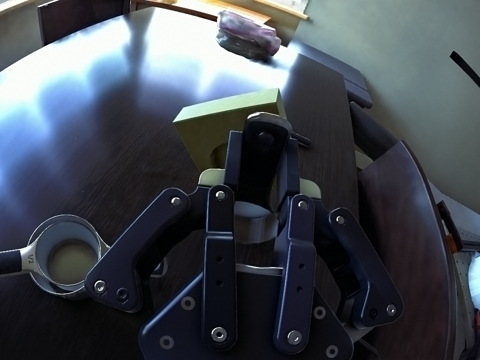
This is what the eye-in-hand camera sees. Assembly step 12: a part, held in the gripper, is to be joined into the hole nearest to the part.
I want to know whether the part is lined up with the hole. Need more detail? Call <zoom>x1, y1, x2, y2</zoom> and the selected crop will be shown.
<zoom>140, 80, 320, 260</zoom>
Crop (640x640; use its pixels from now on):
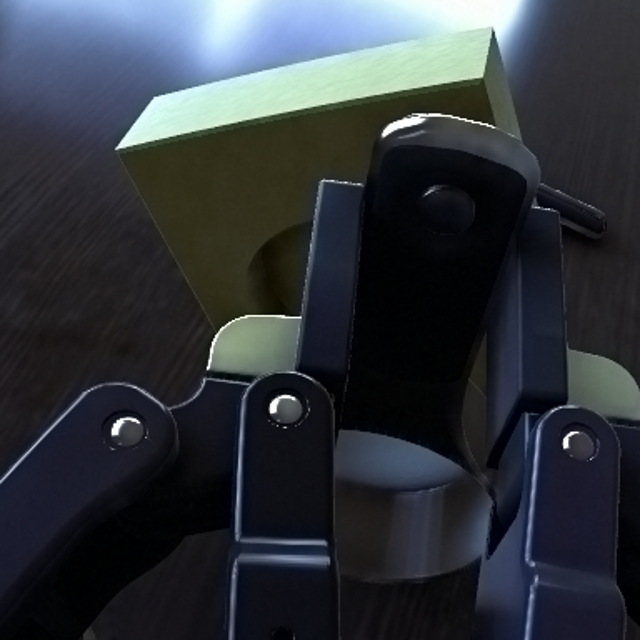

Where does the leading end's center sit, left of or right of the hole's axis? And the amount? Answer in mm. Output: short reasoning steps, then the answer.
Leading end at (379, 419), hole at (357, 312)
Gap along the axis ≈ 33.6 mm
Pushed straight in, it lands at (403, 323)
Its miss has a component of 47.1 px right
Scale that way ≈ 3.74 px/mm
Offset = 47.1 / 3.74 = 12.6 mm
=> right, 12.6 mm

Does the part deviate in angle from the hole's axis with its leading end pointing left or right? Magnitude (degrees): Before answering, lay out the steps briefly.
Leading end at (379, 419)
20 mm back along its center line: (366, 487)
If it were straight, that would be at (362, 486)
The difference has a component of 3.8 px right
At about 4.4 px/mm, that's 3.8 / 4.4 = 0.9 mm
Its back end leans asin(0.9 / 20) = 3° that way, so its leading end points left
=> left, 3°
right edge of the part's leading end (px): (492, 446)
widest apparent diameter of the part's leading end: 235 px
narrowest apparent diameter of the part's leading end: 145 px
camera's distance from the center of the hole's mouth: 23.4 cm
